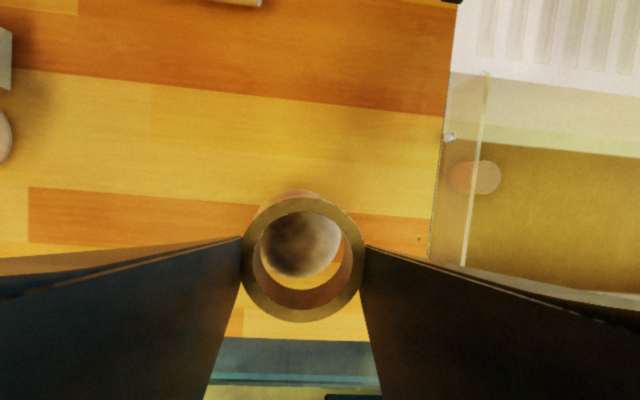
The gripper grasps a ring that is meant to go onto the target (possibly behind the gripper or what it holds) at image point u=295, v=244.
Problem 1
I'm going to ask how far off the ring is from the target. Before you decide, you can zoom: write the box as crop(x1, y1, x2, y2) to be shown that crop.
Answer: crop(250, 170, 400, 320)
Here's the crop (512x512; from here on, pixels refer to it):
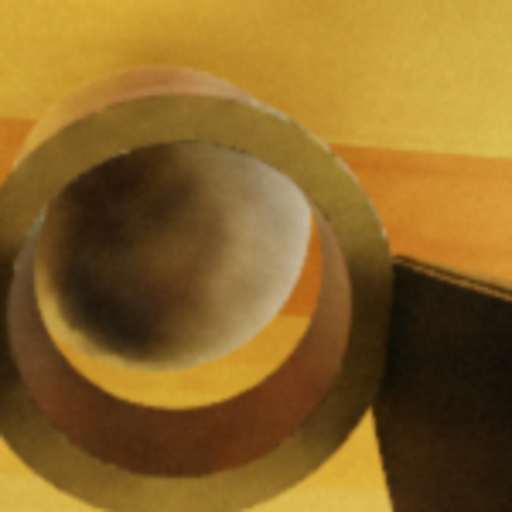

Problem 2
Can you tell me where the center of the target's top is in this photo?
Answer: [155, 252]

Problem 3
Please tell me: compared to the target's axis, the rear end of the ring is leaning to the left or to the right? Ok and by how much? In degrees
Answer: right, 0.7°

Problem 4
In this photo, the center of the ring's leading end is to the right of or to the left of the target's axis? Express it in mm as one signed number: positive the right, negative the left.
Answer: 2.7

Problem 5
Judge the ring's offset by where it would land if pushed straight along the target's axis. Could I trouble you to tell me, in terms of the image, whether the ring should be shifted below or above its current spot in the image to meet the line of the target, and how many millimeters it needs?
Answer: Above, 1.5 mm

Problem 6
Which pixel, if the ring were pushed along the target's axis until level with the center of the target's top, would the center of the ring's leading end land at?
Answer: [179, 265]

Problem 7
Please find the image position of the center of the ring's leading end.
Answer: [180, 268]

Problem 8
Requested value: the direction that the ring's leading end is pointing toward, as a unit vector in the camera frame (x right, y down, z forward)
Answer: [-0.08, -0.08, 0.99]

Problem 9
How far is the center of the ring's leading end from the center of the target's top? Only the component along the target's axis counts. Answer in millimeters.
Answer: Unclear when looking along the axis: probably 0 to 3 mm. A side view would settle it.
